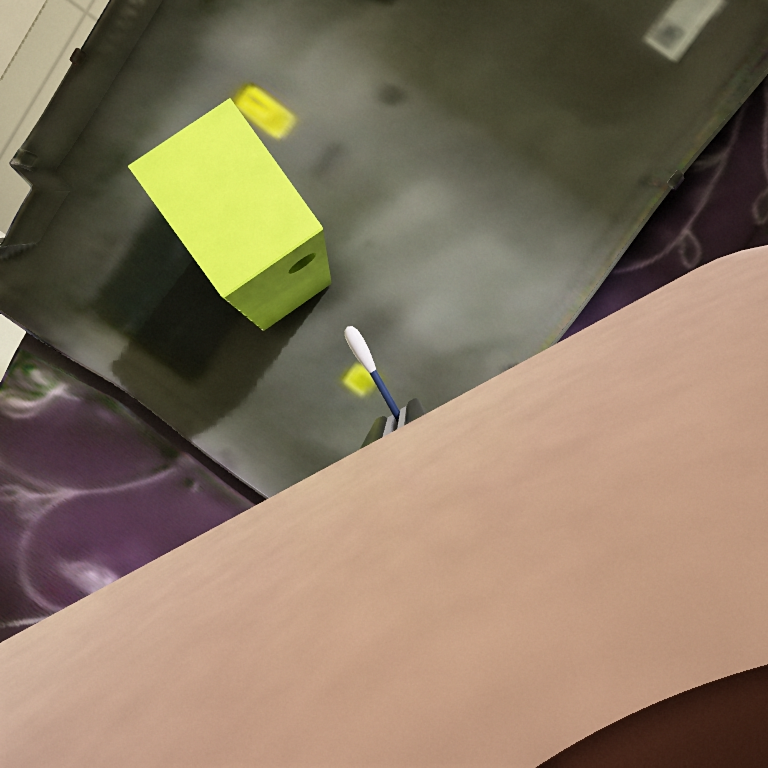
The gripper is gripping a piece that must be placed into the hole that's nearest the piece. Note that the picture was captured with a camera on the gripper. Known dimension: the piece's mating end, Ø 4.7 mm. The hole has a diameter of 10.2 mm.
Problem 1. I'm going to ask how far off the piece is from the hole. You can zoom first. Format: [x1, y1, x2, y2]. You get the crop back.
[250, 220, 460, 430]
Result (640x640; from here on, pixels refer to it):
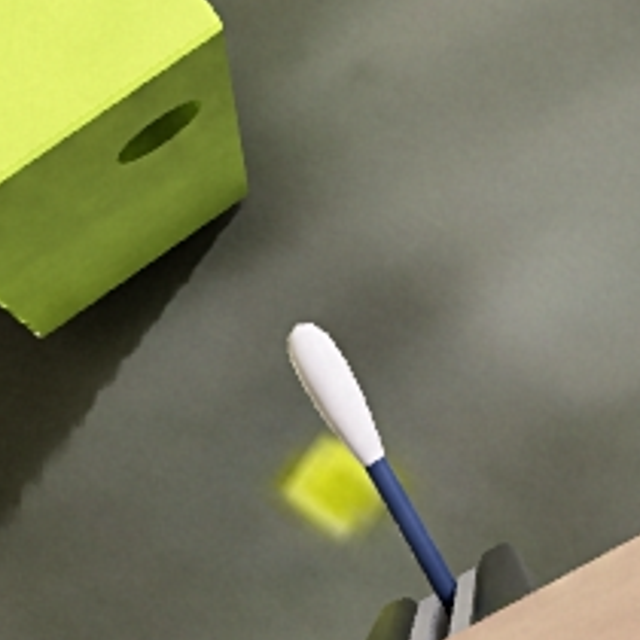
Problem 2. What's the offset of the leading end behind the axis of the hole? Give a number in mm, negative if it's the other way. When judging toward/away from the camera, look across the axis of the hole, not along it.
-2
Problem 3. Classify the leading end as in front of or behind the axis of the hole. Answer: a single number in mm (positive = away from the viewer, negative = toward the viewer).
-2
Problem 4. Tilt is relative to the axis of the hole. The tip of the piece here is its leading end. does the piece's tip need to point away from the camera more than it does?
yes
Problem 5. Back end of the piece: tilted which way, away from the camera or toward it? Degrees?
Away from the camera, 6°
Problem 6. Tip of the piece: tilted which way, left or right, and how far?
6° to the right
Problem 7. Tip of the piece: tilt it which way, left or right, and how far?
6° to the left
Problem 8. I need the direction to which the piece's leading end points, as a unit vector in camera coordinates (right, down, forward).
[-0.49, -0.87, -0.11]
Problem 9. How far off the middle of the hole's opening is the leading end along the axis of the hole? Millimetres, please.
23 mm
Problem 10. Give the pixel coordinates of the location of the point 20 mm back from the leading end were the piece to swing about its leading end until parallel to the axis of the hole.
[418, 494]
